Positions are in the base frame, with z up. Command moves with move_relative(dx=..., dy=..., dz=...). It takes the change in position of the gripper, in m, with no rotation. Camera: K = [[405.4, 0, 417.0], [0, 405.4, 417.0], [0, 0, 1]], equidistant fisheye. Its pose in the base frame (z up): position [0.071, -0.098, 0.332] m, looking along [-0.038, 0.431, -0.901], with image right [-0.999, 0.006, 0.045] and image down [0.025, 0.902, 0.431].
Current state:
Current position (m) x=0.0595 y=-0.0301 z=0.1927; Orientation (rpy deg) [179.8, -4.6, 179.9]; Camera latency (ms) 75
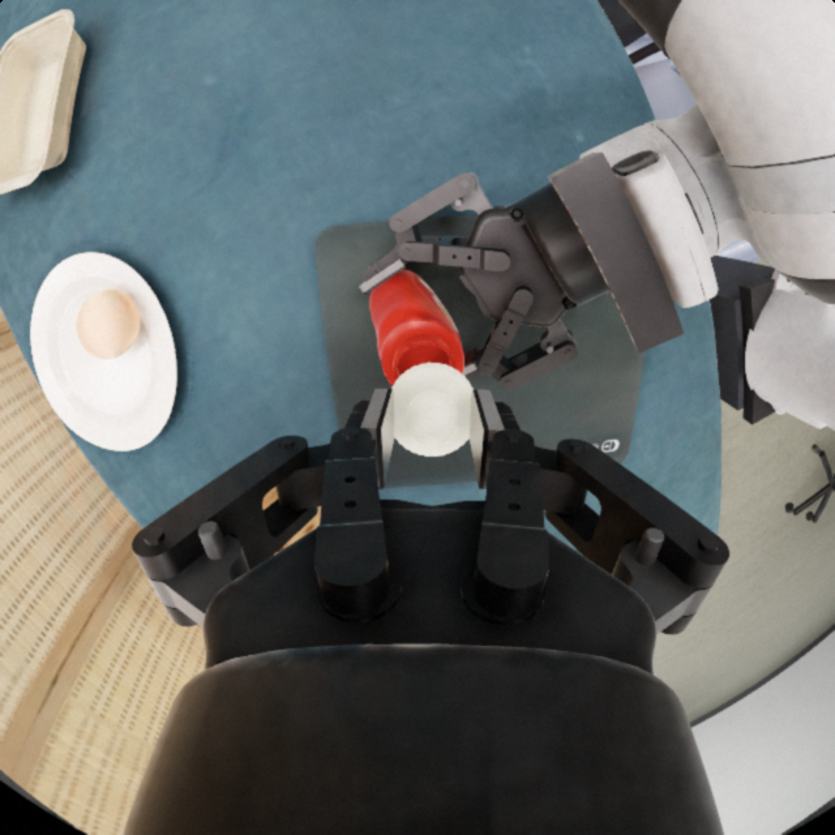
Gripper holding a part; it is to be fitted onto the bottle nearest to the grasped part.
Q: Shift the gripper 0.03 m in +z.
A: move_relative(dx=0.0000, dy=0.0000, dz=0.0300)
